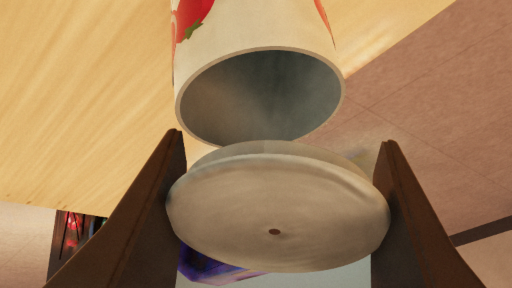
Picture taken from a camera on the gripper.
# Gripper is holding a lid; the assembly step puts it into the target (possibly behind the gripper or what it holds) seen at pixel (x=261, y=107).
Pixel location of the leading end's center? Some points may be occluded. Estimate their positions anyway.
(277, 200)
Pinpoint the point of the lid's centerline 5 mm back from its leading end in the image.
(275, 220)
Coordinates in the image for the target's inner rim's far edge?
(268, 147)
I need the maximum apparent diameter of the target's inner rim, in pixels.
163 px
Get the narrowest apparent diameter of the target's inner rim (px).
96 px
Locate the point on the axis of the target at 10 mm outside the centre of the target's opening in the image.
(266, 139)
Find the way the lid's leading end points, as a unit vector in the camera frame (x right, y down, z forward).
[0.09, -0.77, 0.63]
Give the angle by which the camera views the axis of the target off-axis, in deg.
54.5°
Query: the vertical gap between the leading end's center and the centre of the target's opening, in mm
27.7 mm
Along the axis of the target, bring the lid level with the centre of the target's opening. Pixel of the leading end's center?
(260, 99)
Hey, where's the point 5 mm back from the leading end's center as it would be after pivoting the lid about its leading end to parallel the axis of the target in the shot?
(280, 221)
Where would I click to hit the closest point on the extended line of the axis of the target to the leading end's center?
(277, 206)
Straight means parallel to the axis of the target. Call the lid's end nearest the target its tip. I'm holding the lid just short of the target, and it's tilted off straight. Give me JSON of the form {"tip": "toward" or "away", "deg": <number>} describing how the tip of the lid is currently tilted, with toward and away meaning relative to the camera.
{"tip": "away", "deg": 10.2}
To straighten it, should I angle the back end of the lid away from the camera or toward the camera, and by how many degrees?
Away from the camera, 10.2 degrees
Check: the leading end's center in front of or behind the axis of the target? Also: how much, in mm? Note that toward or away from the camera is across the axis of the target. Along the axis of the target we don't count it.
in front, 3.7 mm
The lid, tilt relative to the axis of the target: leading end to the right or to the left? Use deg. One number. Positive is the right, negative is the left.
11.1
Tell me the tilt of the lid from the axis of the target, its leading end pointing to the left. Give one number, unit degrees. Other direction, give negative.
-11.1
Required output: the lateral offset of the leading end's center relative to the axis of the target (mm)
3.7 mm
